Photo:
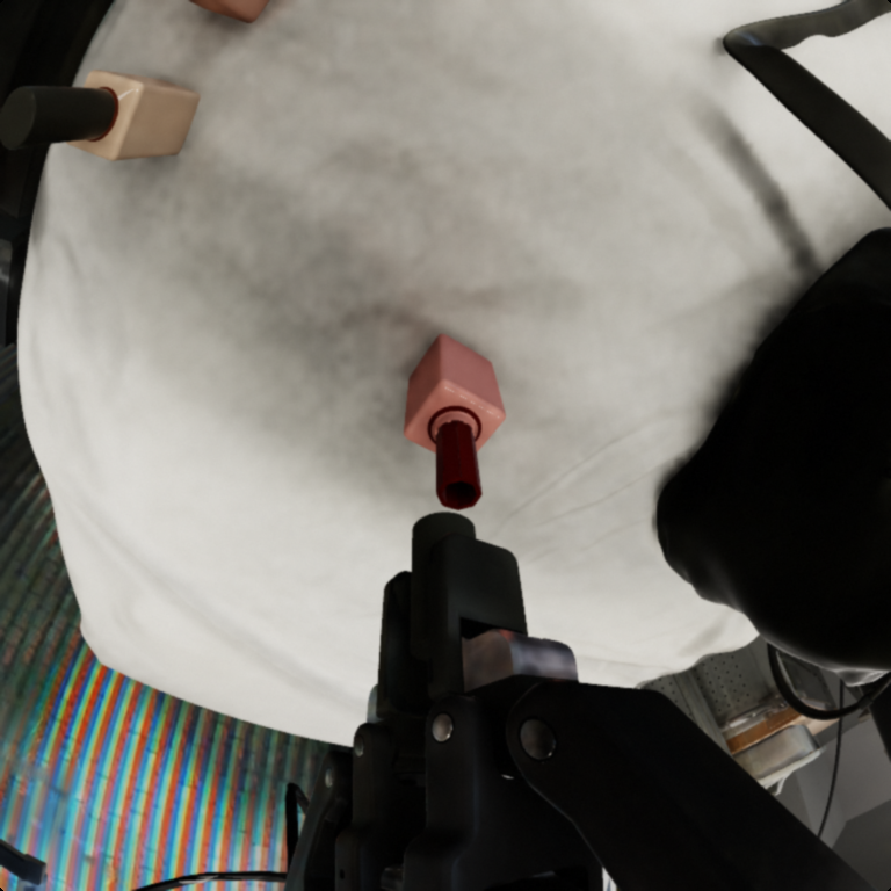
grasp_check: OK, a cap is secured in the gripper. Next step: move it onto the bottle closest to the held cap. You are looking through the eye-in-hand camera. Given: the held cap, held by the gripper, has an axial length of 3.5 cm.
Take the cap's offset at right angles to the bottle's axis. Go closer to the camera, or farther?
Closer.

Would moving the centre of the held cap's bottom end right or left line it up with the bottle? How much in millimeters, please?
right, 4.8 mm

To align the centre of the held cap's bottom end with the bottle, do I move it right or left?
right

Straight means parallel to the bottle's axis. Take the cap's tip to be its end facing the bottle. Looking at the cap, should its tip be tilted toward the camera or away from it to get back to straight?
away
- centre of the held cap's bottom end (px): (443, 531)
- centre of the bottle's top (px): (459, 494)
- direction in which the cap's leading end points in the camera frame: [-0.03, -0.66, 0.75]
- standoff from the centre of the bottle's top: 10.0 mm
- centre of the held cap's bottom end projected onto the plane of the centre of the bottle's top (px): (442, 505)
